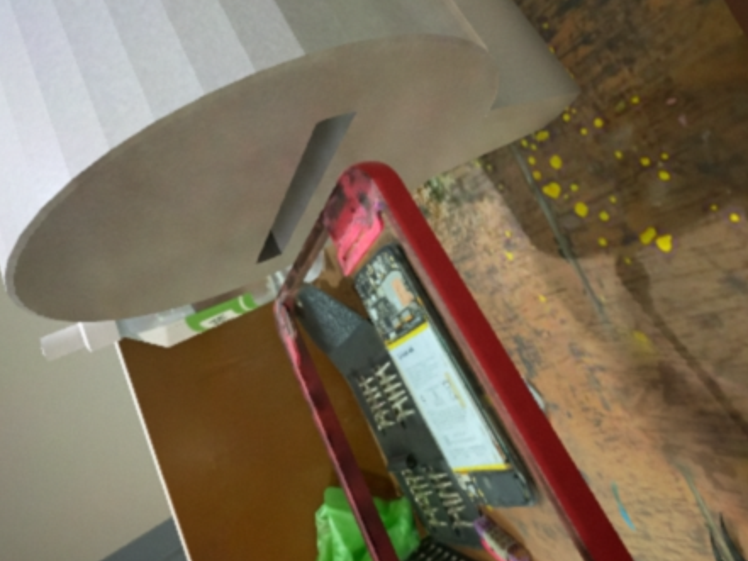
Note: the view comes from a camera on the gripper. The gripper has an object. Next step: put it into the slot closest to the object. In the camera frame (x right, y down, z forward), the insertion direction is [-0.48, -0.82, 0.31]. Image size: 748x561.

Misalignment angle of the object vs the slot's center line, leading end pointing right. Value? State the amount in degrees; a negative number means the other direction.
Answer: +1
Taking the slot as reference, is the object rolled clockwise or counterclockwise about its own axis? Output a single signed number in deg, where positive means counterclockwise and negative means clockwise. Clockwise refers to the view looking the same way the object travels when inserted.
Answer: -5
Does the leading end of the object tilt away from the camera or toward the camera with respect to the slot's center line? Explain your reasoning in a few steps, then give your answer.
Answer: If it were straight, the object would be seen about 76° from end-on
It's seen about 69° from end-on
Its rear end leans 76 - 69 = 7° toward the camera, so its leading end points away from the camera
Answer: Away
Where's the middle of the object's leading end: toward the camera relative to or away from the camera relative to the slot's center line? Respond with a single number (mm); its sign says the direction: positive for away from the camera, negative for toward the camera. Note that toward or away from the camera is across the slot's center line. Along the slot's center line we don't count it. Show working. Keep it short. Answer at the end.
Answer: Leading end at (311, 241), slot at (294, 205)
Gap along the axis ≈ 11.3 mm
Pushed straight in, it lands at (291, 201)
Its miss has a component of 4.2 px toward the camera
Scale that way ≈ 1.3 px/mm
Offset = 4.2 / 1.3 = 3.2 mm
Answer: -3.2
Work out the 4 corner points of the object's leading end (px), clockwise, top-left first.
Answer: (345, 158), (370, 153), (289, 296), (270, 303)
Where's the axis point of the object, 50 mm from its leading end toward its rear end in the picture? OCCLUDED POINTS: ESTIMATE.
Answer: (414, 453)
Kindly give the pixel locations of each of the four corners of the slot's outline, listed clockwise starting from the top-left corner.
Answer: (317, 121), (357, 110), (281, 254), (254, 265)
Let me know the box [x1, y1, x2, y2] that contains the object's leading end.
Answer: [270, 153, 370, 303]
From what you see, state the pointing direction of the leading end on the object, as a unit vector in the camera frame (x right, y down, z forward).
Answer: [-0.47, -0.77, 0.43]
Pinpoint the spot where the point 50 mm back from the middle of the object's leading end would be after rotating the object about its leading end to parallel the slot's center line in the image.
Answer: (414, 448)
